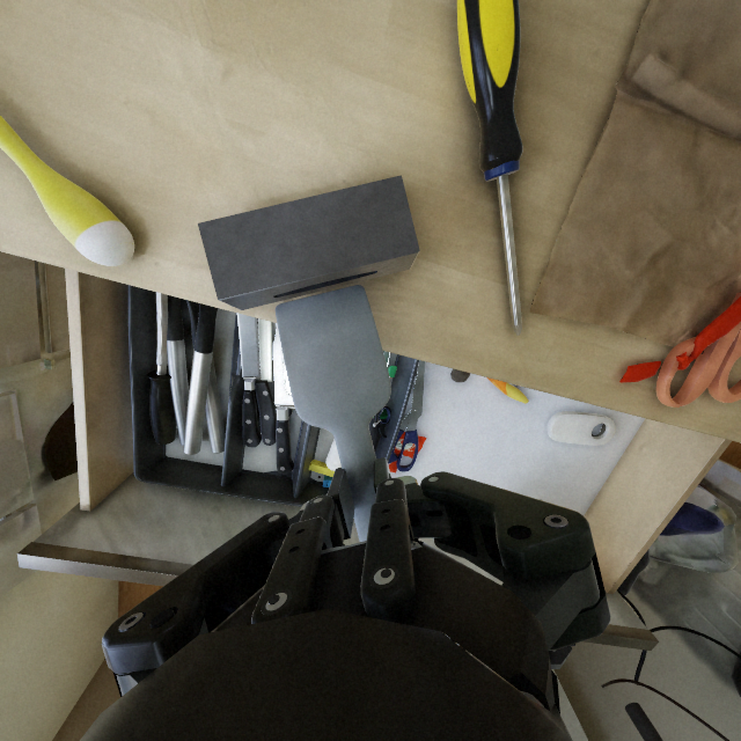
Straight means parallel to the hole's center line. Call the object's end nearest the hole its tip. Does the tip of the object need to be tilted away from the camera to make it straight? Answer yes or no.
no
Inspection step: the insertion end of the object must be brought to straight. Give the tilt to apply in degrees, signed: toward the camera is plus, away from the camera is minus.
5.8°
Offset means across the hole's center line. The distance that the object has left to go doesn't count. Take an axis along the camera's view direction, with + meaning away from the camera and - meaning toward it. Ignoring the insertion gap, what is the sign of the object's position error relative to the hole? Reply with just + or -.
+
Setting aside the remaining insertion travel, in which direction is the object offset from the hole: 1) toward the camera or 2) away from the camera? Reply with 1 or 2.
2
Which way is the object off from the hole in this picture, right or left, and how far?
Left, 5.5 mm
